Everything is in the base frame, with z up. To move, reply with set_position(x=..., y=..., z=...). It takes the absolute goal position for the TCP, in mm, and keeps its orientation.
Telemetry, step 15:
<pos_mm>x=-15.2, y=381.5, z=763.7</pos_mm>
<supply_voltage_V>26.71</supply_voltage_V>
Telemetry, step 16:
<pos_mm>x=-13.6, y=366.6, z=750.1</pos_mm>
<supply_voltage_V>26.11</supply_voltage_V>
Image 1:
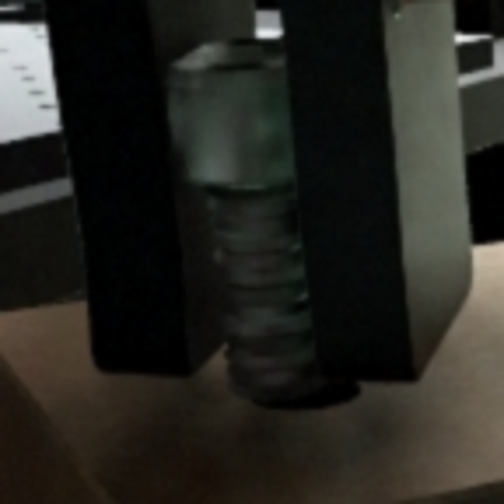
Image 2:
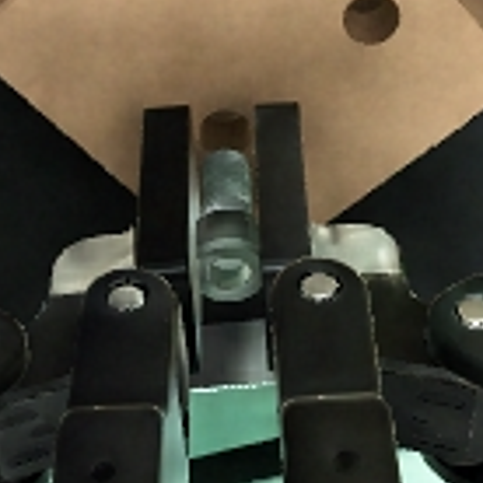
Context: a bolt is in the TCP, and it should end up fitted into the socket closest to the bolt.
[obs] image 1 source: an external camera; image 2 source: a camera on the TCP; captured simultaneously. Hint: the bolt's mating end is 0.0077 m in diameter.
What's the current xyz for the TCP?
x=-13.6, y=366.6, z=750.1

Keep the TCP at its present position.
set_position(x=-13.6, y=366.6, z=750.1)

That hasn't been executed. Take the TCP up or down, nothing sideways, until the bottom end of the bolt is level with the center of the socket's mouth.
set_position(x=-13.6, y=366.6, z=747.5)
